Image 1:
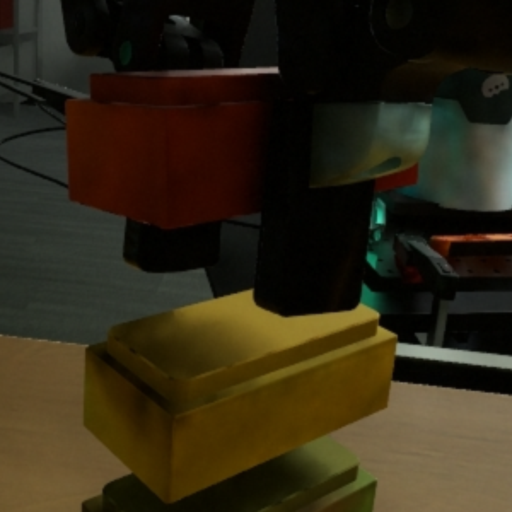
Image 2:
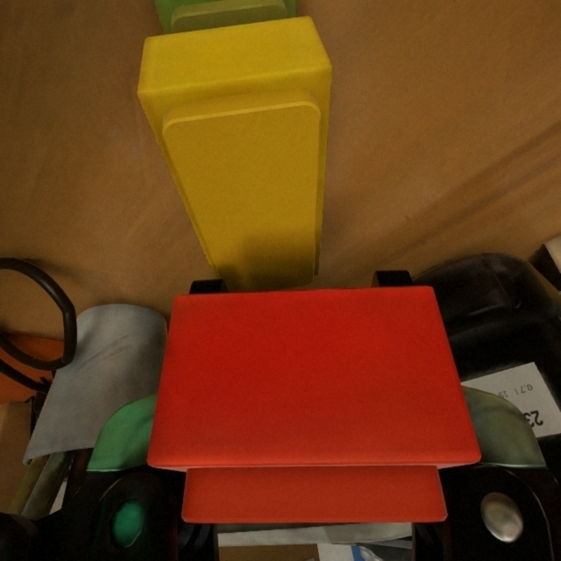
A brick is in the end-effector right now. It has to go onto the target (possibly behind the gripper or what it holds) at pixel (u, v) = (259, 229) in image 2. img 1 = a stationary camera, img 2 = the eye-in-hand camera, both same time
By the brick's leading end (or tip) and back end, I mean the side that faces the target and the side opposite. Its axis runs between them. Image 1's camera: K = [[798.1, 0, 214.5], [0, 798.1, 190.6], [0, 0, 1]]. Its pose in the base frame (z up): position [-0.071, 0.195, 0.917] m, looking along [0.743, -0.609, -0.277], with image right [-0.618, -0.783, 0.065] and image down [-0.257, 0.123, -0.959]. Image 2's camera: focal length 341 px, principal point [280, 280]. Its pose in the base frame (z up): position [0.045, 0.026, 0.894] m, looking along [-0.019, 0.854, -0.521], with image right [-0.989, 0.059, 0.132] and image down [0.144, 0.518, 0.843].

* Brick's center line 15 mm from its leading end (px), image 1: [251, 116]
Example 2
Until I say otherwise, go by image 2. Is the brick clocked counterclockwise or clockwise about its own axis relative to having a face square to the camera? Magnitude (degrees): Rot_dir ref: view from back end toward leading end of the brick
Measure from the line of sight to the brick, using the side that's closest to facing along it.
0°
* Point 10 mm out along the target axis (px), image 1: [253, 277]
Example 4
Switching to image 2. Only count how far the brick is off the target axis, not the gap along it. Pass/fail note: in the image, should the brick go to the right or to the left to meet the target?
To the left
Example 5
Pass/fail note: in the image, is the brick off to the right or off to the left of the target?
Off to the right
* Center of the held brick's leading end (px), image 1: [251, 192]
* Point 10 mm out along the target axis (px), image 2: [264, 265]
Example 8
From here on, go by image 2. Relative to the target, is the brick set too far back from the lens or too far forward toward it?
Too far back from the lens, 7.1 mm.
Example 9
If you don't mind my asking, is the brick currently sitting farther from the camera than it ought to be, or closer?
farther
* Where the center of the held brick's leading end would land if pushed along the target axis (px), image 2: [281, 245]
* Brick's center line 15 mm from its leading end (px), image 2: [306, 449]
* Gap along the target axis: 31.2 mm
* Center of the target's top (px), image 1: [250, 320]
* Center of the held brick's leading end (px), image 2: [302, 367]
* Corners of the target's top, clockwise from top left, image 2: [153, 121], [324, 98], [314, 285], [226, 298]
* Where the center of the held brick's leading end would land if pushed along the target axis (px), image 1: [239, 336]
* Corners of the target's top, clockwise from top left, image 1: [100, 327], [303, 274], [387, 314], [176, 384]
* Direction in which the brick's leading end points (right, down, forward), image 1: [0.01, 0.98, 0.18]
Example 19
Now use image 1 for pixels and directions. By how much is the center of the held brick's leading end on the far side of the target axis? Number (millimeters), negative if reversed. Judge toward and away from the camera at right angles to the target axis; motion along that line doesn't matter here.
-8.3
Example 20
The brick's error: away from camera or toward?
Toward the camera.
